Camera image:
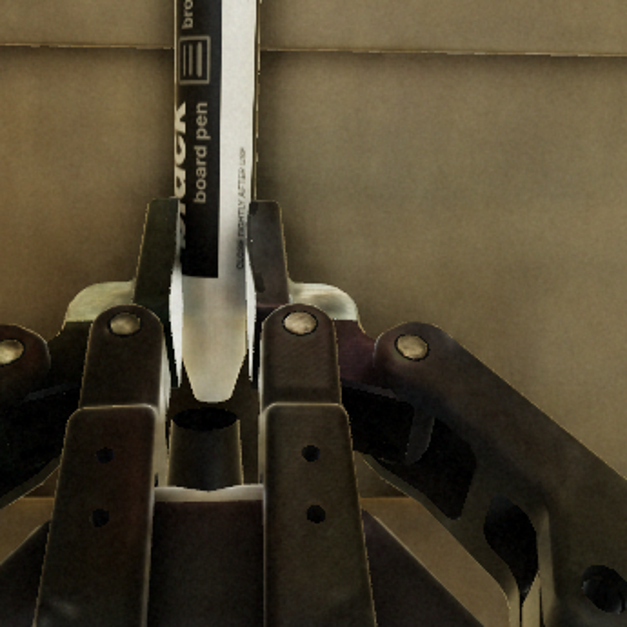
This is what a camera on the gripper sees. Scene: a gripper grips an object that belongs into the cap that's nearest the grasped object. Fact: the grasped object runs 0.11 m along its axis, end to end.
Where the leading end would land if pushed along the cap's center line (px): x=212, y=416
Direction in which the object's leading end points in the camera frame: [-0.02, 0.99, 0.12]
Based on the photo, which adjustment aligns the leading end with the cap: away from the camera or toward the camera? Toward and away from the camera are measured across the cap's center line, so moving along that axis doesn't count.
Toward
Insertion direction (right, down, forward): [-0.02, 0.99, 0.10]
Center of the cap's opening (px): x=205, y=420
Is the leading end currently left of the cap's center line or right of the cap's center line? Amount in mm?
Right, 1.7 mm
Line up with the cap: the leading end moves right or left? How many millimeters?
Left, 1.7 mm
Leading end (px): x=212, y=396
